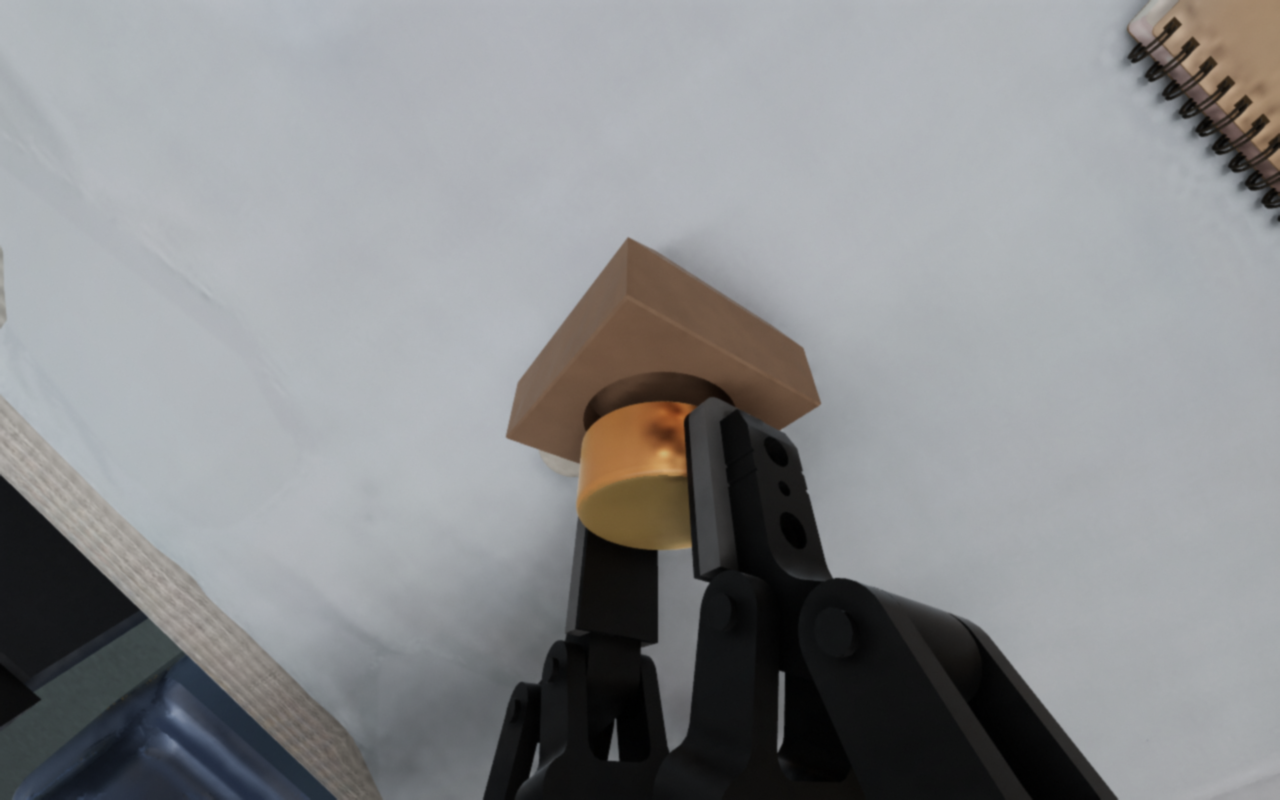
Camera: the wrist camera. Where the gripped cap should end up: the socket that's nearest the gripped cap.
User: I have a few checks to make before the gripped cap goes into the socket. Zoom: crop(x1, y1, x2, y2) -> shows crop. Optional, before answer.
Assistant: crop(560, 270, 820, 530)
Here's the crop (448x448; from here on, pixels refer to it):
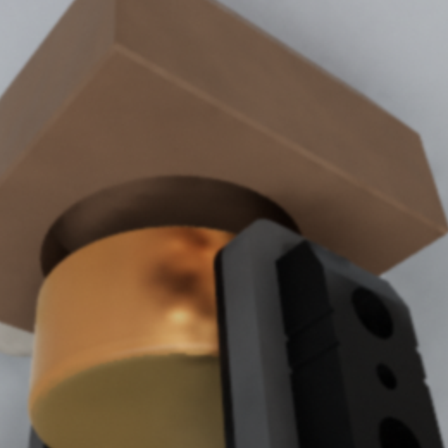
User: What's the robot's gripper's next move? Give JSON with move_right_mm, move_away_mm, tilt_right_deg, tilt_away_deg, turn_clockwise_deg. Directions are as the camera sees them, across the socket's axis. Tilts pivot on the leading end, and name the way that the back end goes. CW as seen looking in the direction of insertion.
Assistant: {"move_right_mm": 0.0, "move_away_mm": 0.3, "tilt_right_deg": 1, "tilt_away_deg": 1, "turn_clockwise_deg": 0}
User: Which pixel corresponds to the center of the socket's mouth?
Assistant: (172, 265)
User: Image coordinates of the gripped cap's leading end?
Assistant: (173, 312)
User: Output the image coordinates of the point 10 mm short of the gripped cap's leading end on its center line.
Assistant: (174, 371)
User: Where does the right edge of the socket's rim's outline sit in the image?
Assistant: (304, 260)
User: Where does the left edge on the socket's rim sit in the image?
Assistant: (41, 269)
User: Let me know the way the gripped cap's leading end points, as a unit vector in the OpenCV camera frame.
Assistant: [0.02, -0.76, 0.65]
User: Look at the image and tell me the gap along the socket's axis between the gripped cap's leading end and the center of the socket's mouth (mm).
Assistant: 9.0
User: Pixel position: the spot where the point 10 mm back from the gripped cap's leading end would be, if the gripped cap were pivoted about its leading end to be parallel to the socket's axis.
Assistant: (176, 371)
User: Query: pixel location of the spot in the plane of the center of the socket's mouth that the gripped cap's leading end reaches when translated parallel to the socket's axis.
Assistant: (172, 263)
